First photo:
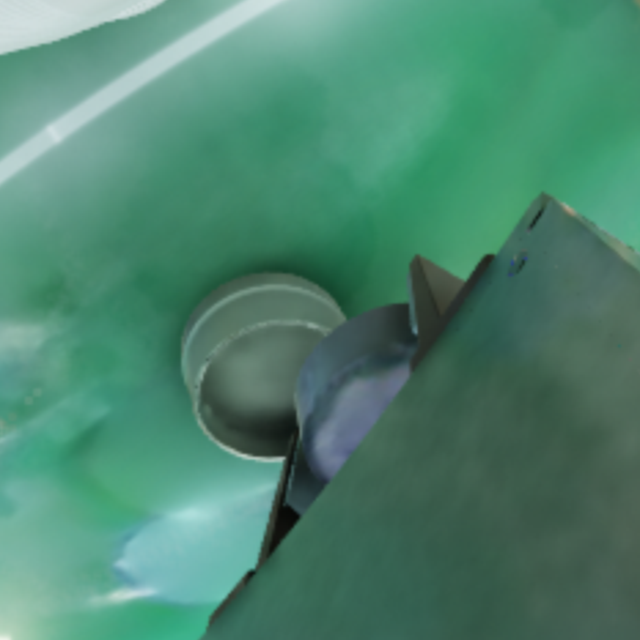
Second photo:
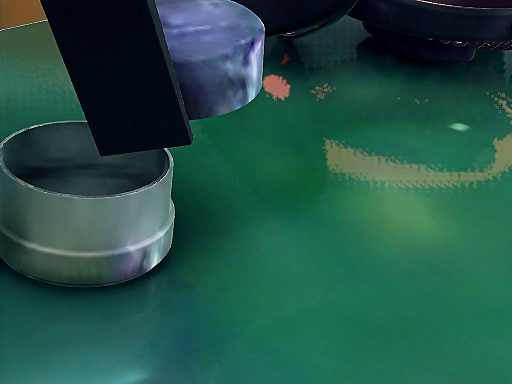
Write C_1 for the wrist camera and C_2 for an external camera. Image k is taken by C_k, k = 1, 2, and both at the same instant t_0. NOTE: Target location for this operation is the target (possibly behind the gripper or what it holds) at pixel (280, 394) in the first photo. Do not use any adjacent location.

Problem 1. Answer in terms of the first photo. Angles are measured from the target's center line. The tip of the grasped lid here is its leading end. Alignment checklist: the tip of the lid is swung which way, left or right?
right

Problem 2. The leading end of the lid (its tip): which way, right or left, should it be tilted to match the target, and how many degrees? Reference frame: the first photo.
Left, 7°

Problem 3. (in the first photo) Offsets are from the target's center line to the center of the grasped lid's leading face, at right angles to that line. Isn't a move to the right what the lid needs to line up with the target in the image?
No

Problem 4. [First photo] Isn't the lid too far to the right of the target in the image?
Yes
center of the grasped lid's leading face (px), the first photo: x=399, y=390
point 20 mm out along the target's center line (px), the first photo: x=293, y=432
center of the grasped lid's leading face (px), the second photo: x=172, y=77
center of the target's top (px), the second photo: x=85, y=156
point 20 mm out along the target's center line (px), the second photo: x=88, y=101
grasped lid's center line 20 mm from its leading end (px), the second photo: x=171, y=23
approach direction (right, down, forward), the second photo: [-0.13, 0.87, 0.47]
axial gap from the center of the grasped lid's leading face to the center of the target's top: 22.4 mm
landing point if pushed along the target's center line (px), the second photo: x=167, y=136
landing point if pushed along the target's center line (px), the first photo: x=375, y=353

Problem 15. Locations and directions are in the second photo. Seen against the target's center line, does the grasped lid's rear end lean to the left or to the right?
left

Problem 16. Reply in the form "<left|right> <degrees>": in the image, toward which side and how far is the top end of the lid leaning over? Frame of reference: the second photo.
left 5
